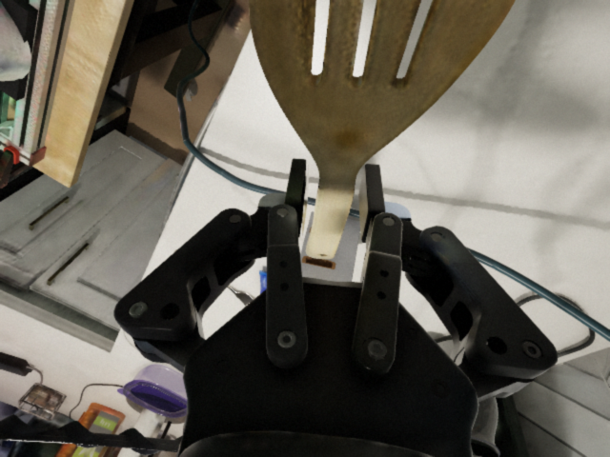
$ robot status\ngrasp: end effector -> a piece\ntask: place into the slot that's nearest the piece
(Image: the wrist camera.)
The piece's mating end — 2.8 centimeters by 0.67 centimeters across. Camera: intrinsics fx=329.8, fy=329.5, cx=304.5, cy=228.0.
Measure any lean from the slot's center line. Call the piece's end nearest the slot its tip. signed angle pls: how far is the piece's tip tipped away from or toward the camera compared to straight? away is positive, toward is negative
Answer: +10.5°

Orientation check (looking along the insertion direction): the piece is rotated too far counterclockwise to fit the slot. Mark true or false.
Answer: True

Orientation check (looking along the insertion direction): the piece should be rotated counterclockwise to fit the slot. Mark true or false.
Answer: False
